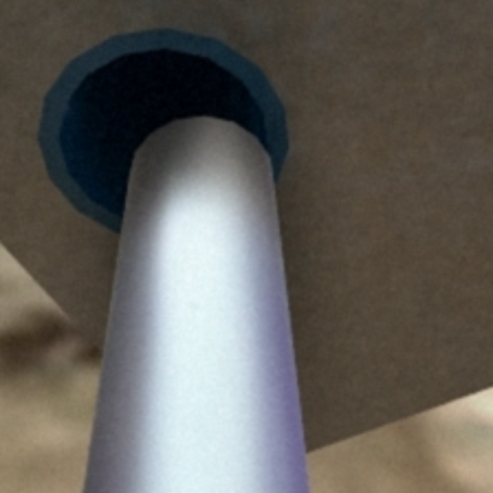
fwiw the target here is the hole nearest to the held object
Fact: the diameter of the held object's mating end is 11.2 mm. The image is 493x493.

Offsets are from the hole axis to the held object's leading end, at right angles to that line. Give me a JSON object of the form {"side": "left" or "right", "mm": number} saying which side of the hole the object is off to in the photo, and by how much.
{"side": "right", "mm": 3.2}
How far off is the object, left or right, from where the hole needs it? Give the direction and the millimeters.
3.2 mm right
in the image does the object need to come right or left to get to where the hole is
left
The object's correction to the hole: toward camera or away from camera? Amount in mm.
Toward camera, 2.3 mm.
